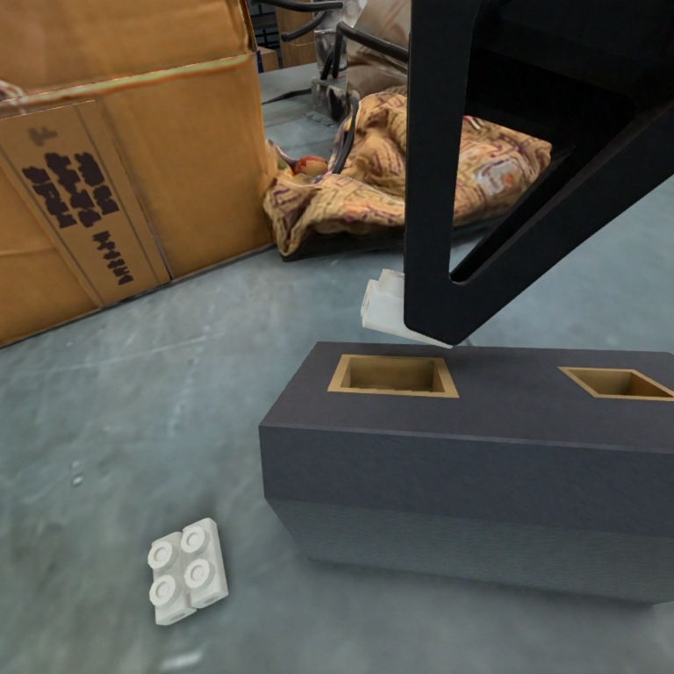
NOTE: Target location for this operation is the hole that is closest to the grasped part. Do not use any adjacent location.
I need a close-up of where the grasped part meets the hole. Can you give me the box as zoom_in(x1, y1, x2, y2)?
zoom_in(260, 270, 470, 480)
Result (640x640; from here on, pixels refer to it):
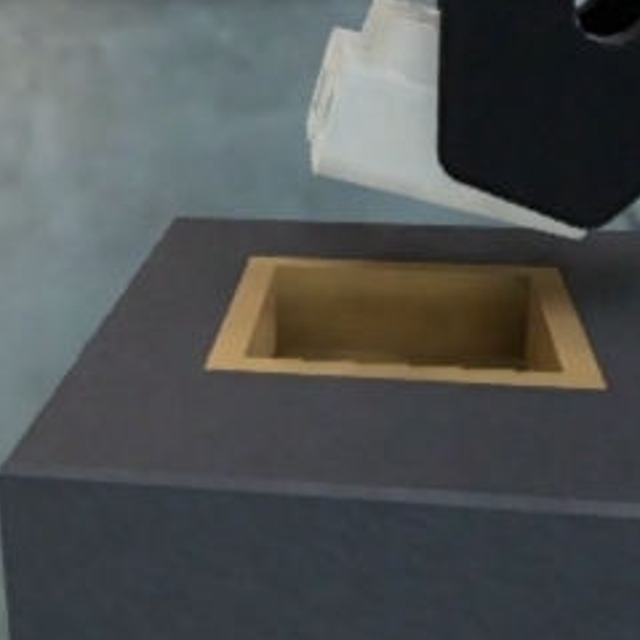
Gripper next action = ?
Tilt the grasped part's tail end 15° left, pivoting on its leading end. Twist it 7° clockwise, as seen from its tail end. Shift the grasped part 2.3 mm left and 10.1 mm to the near side. Then slide it straight in.
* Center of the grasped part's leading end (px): (431, 179)
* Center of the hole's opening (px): (400, 312)
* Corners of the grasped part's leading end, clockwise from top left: (306, 123), (525, 179), (581, 246), (314, 179)
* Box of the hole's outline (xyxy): [243, 265, 563, 373]
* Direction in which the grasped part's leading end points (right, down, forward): [-0.24, 0.92, 0.30]
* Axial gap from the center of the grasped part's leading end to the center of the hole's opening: 9.5 mm
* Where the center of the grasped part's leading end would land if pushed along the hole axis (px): (427, 274)
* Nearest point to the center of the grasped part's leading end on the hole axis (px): (403, 208)
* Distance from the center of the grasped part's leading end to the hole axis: 10.4 mm
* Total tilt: 15°
